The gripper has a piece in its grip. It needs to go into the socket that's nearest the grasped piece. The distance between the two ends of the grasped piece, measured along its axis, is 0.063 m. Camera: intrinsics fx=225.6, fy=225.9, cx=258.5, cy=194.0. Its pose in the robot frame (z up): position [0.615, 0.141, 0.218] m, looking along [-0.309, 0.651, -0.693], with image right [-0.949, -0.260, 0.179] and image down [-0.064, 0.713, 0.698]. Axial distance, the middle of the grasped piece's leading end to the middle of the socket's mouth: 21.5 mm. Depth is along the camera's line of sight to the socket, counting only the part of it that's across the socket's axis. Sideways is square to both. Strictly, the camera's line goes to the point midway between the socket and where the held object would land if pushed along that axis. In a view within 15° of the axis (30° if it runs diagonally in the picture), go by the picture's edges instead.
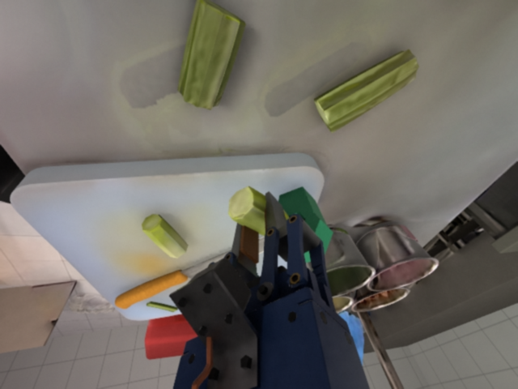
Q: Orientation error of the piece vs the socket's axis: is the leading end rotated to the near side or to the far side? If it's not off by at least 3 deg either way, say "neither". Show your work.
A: If it were straight, the piece would be seen about 41° from end-on
It's seen about 36° from end-on
Its tail end leans 41 - 36 = 5° to the near side, so its leading end points to the far side
=> Far side
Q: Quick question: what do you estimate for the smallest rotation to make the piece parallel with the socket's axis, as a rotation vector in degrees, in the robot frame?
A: [4, 5, 0]
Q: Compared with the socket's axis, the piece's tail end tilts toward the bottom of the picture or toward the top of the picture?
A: Down
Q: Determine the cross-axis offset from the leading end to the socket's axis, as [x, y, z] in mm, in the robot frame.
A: [-4.0, -5.2, -3.8]
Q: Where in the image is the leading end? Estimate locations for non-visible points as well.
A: (278, 225)
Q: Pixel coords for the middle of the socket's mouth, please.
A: (292, 227)
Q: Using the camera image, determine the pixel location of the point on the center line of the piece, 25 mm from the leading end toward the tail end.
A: (265, 217)
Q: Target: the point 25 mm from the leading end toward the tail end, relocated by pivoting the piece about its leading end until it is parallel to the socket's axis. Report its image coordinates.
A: (264, 214)
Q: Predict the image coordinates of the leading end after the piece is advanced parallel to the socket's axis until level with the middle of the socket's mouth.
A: (288, 232)
